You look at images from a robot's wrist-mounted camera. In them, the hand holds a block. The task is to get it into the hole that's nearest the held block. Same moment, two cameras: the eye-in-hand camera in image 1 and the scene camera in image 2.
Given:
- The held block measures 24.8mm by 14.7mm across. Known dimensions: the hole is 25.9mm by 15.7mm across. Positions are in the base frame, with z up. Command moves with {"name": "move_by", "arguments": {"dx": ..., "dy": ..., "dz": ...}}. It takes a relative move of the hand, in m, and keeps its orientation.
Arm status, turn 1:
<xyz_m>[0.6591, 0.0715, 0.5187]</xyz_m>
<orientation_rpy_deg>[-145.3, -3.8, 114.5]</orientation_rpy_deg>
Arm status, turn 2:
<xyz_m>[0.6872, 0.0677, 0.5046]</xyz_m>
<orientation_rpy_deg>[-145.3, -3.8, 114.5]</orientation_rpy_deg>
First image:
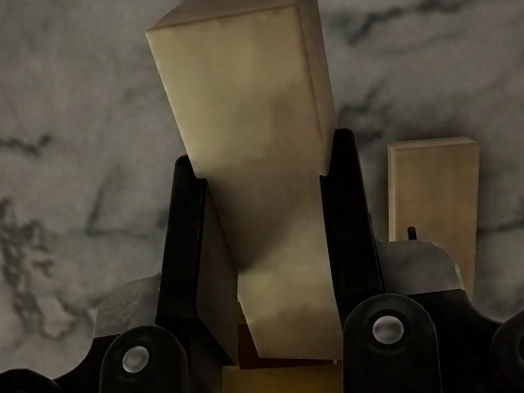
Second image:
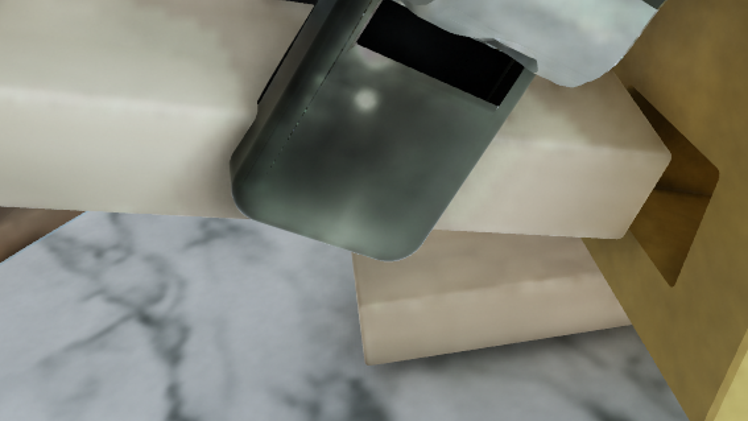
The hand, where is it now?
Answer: [0.6872, 0.0677, 0.5046]
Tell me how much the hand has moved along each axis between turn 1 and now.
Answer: [0.0281, -0.0038, -0.0141]
